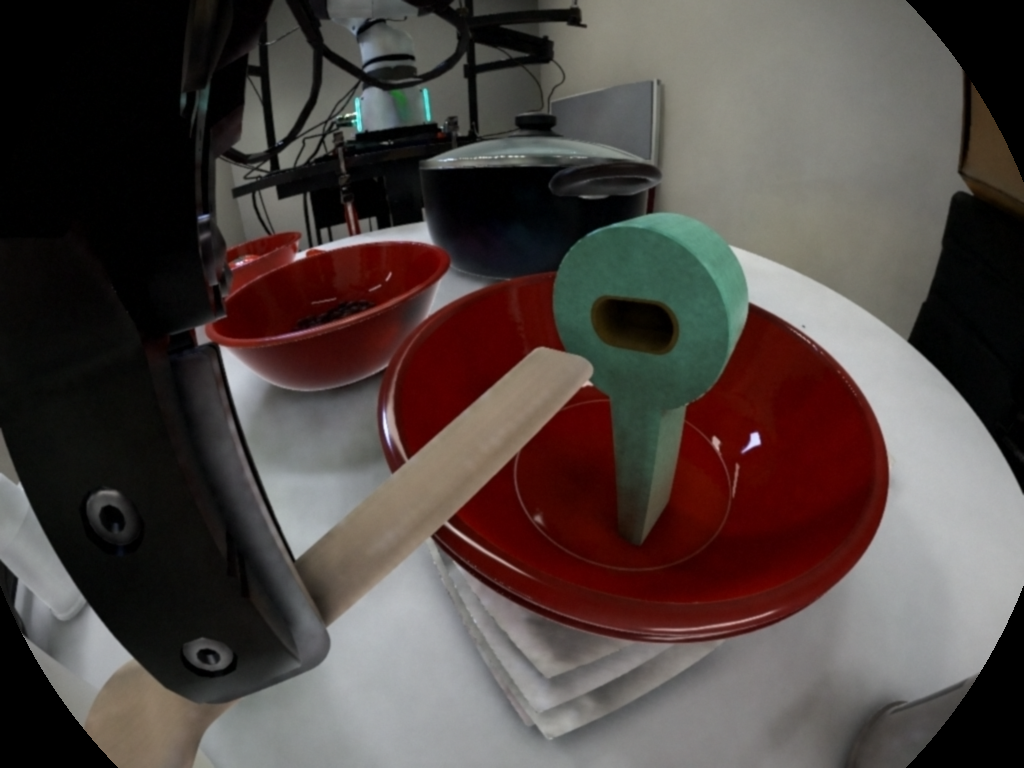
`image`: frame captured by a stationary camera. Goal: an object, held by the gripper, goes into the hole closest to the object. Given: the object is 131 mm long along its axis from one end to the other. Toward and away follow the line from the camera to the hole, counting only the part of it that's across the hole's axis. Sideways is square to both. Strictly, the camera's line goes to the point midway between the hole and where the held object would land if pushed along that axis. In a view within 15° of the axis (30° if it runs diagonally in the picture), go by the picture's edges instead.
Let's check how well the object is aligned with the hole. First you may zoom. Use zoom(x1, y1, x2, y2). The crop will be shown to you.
zoom(360, 120, 830, 590)
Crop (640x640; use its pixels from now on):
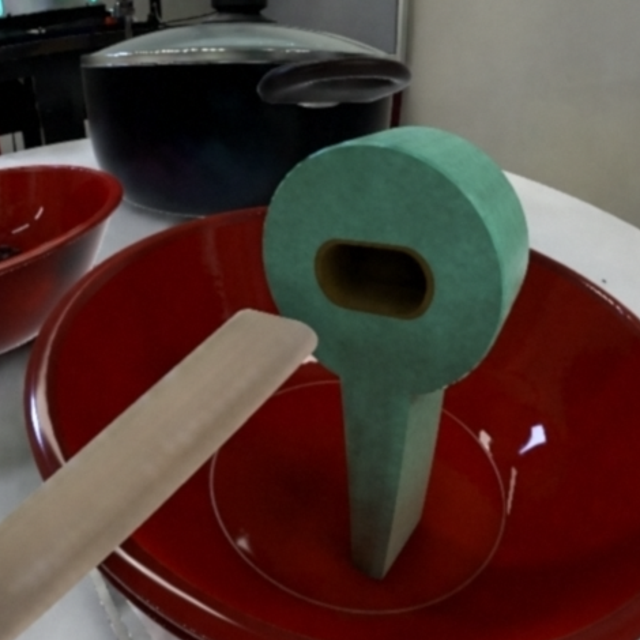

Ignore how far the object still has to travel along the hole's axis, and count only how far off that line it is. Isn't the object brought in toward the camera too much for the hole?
No

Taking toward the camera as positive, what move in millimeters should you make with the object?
1.3 mm

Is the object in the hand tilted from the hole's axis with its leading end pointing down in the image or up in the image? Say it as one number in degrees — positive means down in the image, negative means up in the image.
-5

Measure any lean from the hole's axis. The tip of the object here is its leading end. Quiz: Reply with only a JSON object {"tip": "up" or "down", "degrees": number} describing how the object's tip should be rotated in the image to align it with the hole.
{"tip": "down", "degrees": 5}

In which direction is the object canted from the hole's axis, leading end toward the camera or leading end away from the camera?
toward

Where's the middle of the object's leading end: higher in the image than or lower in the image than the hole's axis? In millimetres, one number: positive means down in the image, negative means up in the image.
-2.8

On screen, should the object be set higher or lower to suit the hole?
lower

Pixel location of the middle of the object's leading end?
(279, 326)

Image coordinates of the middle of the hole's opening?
(371, 279)

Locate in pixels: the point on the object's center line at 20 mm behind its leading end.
(171, 426)

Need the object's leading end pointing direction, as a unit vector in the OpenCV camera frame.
[0.67, -0.58, 0.47]

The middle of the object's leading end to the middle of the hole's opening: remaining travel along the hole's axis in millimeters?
21.8 mm

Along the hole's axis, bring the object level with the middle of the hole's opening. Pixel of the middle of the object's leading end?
(355, 269)
